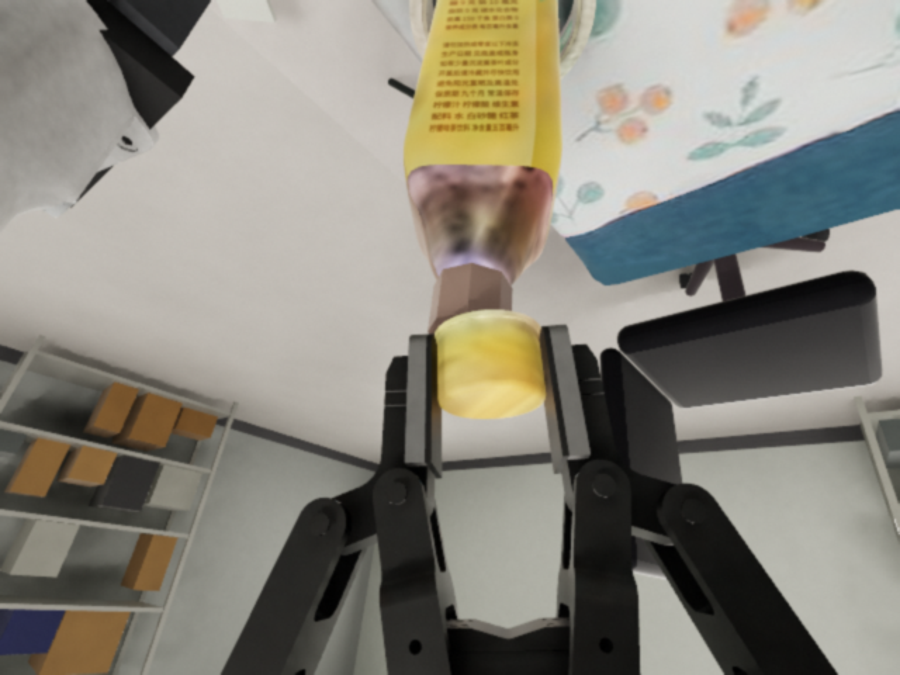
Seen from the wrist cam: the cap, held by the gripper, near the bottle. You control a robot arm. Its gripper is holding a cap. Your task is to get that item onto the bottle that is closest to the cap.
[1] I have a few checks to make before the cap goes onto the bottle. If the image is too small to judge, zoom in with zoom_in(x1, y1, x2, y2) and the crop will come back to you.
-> zoom_in(370, 240, 610, 480)
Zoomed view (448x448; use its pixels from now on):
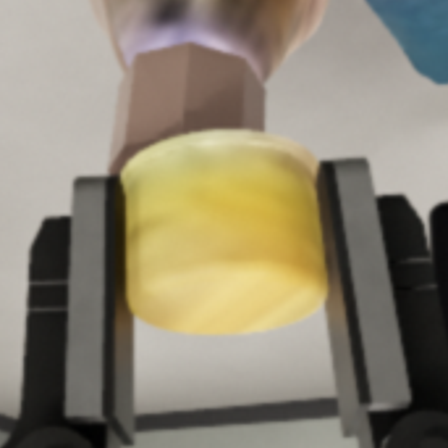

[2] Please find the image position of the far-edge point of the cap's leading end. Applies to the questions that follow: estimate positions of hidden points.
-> [213, 218]

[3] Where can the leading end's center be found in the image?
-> [218, 178]

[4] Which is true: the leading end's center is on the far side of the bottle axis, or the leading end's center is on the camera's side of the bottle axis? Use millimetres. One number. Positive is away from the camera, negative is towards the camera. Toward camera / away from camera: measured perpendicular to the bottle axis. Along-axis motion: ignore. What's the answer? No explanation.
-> -6.7

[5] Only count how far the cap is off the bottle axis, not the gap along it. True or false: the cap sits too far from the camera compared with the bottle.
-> False

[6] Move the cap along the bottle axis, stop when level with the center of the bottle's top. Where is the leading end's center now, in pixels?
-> [220, 159]

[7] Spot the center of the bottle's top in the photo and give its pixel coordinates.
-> [183, 175]

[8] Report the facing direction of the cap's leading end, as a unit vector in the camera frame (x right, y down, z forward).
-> [-0.03, -0.89, 0.45]

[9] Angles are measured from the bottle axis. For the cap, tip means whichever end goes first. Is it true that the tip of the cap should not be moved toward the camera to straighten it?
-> Yes

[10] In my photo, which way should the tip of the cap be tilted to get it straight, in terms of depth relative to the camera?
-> Away from the camera

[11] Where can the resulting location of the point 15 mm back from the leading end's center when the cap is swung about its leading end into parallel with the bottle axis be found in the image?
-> [212, 263]

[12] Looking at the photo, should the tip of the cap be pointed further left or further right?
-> It should be pointed further right.

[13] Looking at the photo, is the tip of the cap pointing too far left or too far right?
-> It's pointing too far left.

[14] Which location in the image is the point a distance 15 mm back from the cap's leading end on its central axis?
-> [224, 264]

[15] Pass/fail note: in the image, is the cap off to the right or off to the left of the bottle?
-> Off to the right

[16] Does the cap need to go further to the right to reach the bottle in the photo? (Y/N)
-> N

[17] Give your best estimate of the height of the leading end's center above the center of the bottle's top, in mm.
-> 3.5
